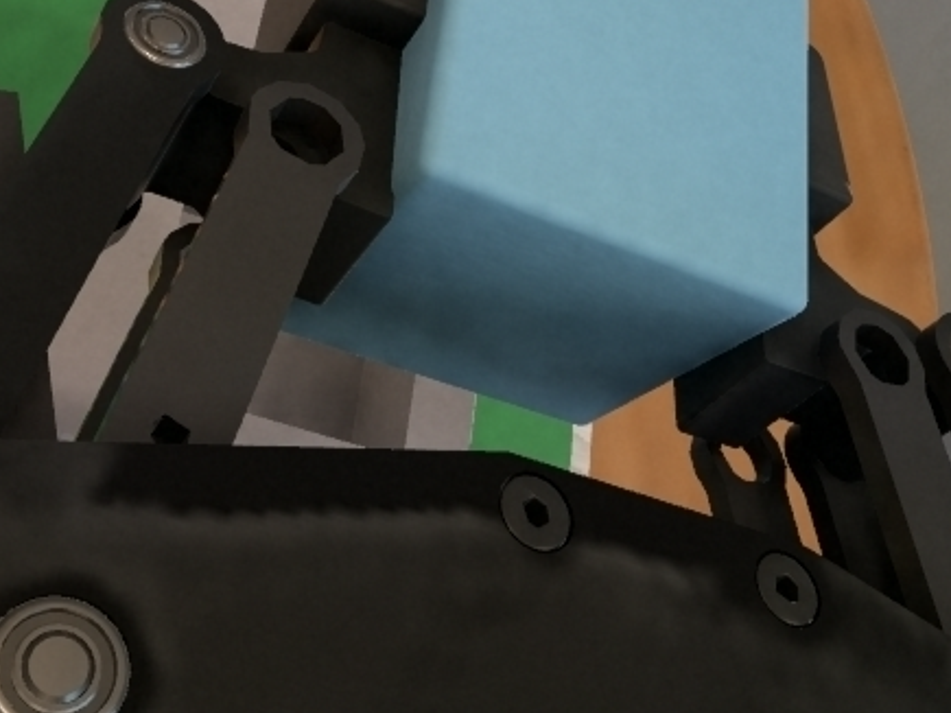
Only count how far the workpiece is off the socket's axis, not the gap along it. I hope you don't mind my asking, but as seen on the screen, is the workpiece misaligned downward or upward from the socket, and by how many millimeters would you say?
Downward, 11 mm

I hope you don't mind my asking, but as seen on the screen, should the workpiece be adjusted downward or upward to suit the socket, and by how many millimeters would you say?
Upward, 11 mm

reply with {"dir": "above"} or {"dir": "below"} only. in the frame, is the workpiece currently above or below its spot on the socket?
{"dir": "below"}

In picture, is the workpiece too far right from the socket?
No

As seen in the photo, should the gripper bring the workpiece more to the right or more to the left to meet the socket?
It should bring it more to the right.

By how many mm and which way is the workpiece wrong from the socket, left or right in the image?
2 mm left
